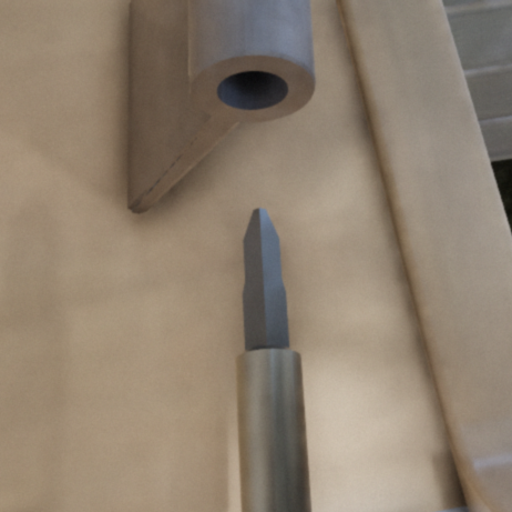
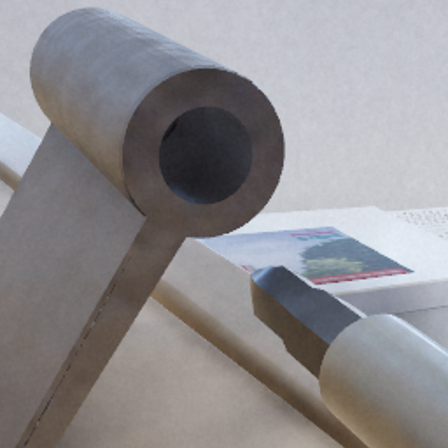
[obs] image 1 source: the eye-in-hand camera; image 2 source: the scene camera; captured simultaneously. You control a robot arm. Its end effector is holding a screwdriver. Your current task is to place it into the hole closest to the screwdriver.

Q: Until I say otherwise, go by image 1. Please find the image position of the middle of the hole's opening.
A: (252, 91)
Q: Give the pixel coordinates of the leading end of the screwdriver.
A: (259, 210)
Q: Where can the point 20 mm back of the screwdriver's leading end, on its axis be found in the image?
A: (267, 346)
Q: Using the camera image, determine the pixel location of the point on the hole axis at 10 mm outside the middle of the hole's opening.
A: (255, 156)
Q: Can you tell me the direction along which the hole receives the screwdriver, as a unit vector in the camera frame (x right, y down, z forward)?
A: [-0.04, -0.95, 0.30]
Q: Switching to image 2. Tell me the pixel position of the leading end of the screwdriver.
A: (258, 279)
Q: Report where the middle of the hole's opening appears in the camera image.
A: (206, 156)
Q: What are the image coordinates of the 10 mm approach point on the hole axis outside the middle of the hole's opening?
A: (243, 183)
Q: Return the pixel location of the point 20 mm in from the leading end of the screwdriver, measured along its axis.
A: (360, 361)
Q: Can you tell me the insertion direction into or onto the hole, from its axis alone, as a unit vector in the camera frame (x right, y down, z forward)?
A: [-0.48, -0.43, 0.77]
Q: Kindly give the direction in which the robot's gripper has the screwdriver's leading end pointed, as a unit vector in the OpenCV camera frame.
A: [-0.49, -0.40, 0.77]
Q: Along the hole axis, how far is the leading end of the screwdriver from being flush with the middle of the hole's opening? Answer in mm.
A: 14.4 mm
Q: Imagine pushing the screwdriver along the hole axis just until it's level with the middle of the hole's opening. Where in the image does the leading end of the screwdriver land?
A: (206, 231)
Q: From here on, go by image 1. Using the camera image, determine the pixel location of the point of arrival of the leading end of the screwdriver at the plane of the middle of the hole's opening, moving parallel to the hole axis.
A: (256, 119)
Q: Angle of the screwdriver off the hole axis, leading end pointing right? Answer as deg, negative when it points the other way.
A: -1
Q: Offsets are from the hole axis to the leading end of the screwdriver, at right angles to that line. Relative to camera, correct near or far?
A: Near
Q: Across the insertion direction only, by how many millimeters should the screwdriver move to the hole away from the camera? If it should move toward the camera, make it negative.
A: -7.8 mm
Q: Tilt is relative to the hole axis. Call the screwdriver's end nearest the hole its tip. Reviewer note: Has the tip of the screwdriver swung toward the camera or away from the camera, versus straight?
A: The tip has swung 2° away from the camera.
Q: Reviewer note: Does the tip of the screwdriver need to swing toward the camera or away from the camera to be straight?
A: The tip needs to swing 2° toward the camera.
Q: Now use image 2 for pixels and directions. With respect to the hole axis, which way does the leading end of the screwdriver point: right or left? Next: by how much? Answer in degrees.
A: 1 degree left
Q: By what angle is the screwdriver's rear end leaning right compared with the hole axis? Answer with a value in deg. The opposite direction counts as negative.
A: 1
